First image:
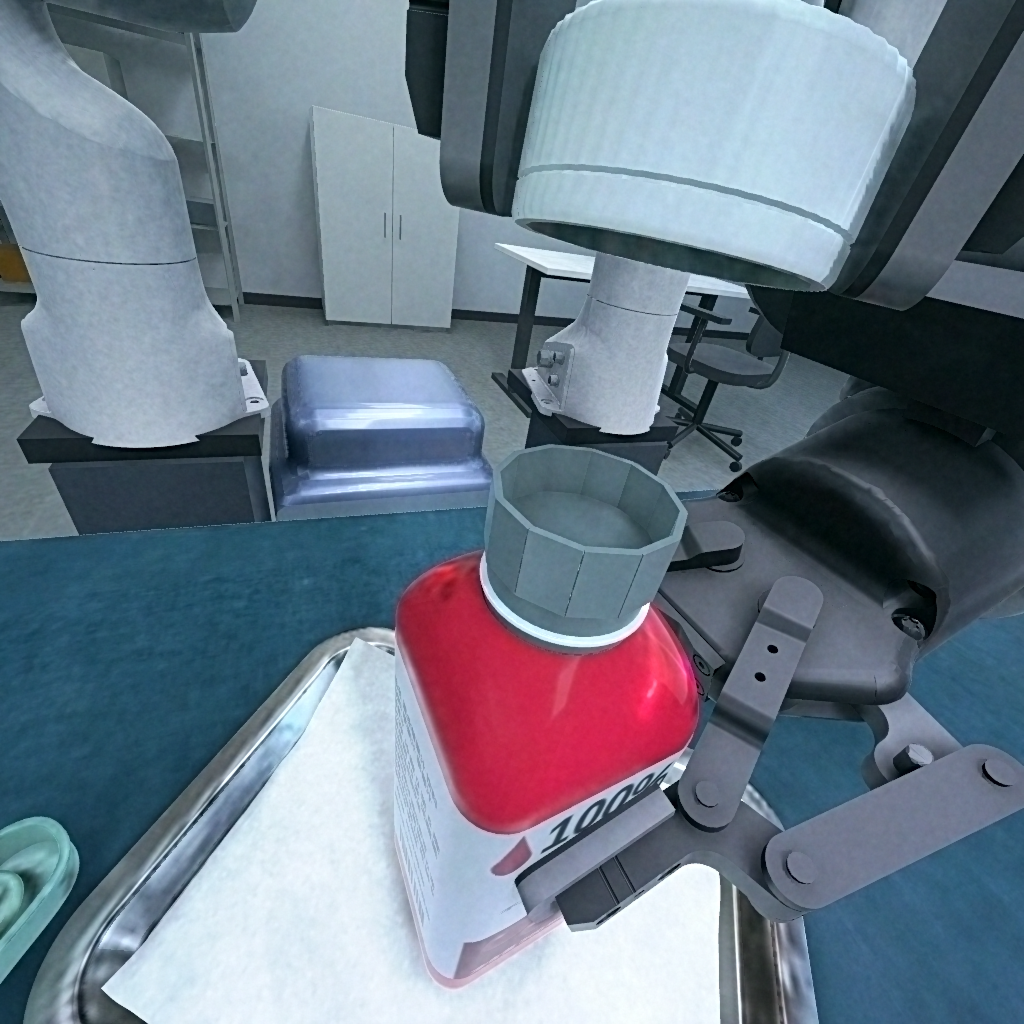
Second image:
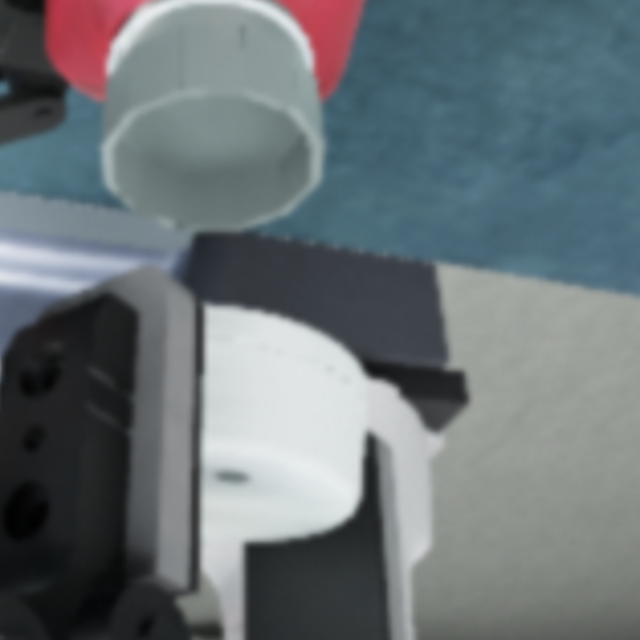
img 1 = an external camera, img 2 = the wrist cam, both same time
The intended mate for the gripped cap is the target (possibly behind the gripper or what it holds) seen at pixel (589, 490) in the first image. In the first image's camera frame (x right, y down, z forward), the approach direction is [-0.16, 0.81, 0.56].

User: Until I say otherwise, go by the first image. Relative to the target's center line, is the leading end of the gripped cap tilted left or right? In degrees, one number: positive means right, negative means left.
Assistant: -1
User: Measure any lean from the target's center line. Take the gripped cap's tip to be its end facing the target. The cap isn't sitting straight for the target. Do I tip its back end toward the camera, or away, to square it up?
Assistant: Toward
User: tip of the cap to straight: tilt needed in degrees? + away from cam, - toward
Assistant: +8°
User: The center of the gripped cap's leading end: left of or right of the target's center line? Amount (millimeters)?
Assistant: right, 0.2 mm
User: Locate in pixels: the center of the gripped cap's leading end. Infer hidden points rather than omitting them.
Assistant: (661, 256)
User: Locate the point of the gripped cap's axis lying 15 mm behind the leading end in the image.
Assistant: (706, 114)
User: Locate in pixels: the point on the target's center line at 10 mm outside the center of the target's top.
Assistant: (605, 440)
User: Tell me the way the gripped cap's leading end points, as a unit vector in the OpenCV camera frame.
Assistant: [-0.20, 0.87, 0.45]
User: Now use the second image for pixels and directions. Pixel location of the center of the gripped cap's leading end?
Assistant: (215, 375)
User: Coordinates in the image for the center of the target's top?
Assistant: (212, 166)
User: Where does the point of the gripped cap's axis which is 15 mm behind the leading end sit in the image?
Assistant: (202, 480)
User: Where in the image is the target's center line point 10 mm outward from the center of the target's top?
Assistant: (213, 217)
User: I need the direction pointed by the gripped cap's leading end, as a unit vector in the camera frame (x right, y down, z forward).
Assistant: [0.11, -0.85, 0.52]
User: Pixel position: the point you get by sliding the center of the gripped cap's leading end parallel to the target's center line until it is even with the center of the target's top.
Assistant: (213, 164)
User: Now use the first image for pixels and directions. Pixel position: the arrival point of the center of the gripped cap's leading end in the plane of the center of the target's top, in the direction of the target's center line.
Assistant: (590, 491)
